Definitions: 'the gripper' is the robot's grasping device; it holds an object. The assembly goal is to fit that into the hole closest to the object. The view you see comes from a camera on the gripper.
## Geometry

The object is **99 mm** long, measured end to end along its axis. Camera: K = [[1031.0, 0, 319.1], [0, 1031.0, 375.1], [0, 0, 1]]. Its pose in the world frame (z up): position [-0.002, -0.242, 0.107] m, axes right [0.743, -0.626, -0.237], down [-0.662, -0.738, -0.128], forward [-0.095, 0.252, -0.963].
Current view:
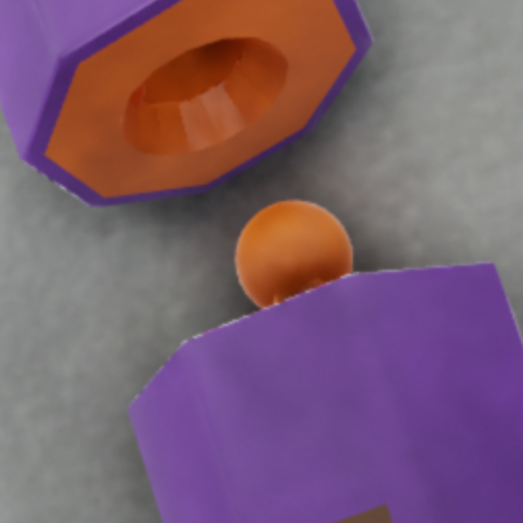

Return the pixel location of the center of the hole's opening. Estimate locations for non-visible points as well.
[205, 98]
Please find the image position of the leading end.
[277, 208]
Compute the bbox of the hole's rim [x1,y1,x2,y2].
[124, 40, 284, 152]
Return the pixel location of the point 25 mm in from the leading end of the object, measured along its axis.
[358, 455]
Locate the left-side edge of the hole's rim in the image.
[128, 138]
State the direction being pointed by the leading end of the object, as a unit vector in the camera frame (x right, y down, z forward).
[-0.30, -0.92, 0.26]
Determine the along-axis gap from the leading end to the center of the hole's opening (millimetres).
12.8 mm
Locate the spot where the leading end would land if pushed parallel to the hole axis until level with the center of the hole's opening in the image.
[223, 100]
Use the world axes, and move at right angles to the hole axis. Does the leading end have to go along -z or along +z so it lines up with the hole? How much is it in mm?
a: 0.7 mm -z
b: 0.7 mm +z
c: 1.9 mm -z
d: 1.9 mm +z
d
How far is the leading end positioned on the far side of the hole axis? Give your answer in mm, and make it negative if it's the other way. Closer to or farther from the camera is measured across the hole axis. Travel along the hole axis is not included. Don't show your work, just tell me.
1.7
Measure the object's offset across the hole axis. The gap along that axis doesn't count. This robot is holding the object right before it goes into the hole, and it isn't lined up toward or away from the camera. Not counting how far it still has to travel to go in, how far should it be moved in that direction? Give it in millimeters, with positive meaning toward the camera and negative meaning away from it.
+1.7 mm
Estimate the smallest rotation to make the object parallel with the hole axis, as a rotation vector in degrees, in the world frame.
[2, 0, 7]
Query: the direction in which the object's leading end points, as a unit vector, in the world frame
[0.36, 0.93, -0.06]
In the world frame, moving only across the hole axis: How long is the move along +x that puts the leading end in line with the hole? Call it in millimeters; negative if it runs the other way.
-1.2
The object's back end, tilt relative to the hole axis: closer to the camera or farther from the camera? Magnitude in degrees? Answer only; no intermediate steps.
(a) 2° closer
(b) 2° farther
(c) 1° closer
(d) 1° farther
a
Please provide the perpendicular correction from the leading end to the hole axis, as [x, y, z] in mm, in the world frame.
[-1.2, 0.3, 1.9]
